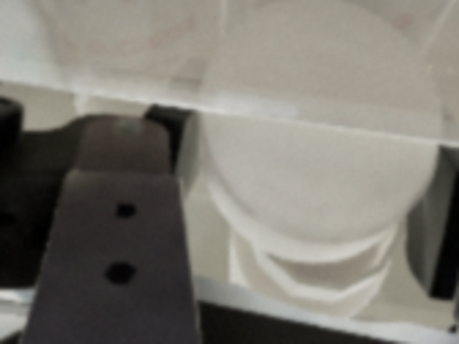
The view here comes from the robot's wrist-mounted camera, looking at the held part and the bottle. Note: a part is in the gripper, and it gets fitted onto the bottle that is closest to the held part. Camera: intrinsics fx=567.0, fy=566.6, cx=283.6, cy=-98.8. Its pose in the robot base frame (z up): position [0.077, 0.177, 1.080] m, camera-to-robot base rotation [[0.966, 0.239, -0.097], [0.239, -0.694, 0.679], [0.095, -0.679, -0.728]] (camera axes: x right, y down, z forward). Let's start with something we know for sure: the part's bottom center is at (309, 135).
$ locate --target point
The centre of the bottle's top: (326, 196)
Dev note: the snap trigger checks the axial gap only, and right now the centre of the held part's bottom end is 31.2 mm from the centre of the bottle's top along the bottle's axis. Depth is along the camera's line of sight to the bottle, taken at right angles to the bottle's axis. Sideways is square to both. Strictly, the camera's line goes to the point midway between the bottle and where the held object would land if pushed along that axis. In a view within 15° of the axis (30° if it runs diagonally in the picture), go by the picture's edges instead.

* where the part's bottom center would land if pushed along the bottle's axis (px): (293, 184)
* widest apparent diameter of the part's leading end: 231 px
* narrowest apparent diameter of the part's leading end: 215 px
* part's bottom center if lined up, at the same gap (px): (350, 149)
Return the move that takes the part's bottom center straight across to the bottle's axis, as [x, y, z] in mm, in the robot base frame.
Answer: [8.5, -0.5, 0.0]
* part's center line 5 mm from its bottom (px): (312, 127)
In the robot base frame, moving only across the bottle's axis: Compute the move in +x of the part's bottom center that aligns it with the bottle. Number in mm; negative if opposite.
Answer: 8.5
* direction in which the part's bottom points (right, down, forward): [-0.09, 0.63, 0.77]
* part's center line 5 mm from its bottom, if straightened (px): (312, 125)
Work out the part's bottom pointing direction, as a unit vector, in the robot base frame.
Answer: [-0.01, 0.06, -1.00]
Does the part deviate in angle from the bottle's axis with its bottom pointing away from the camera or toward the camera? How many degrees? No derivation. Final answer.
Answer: away, 3 degrees
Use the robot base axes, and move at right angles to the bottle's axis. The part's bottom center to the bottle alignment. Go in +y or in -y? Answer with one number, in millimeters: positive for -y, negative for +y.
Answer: 0.5
